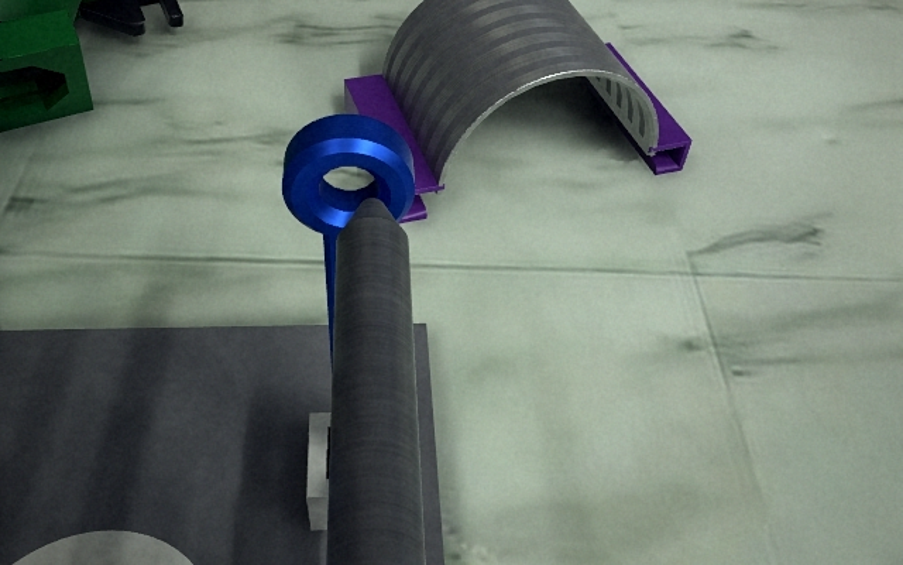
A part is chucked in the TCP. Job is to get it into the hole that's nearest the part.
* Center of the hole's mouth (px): (348, 197)
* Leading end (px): (372, 206)
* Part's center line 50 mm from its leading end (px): (374, 459)
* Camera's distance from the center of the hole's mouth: 17.8 cm
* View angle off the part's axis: 42.0°
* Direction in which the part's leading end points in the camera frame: [-0.07, -0.73, 0.68]
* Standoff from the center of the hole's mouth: 24.5 mm
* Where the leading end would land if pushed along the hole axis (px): (370, 120)

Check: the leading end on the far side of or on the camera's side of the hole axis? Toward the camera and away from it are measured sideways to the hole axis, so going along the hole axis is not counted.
Camera's side

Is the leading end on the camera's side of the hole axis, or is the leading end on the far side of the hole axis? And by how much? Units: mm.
Camera's side, 19.9 mm

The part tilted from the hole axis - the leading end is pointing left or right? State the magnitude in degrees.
Right, 0.4°

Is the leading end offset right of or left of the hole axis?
Right

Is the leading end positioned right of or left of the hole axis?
Right

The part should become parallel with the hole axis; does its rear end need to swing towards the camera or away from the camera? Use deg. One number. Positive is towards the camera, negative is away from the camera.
-0.3
